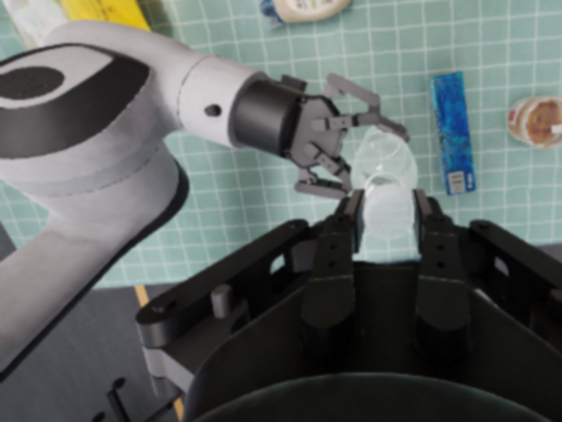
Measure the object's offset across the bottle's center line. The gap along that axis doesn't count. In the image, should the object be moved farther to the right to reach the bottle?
No
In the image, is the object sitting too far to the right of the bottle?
Yes
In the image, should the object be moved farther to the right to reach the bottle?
No
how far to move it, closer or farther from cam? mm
farther, 2.0 mm
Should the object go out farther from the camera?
Yes
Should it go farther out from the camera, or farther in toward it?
Farther out from the camera, 2.0 mm.
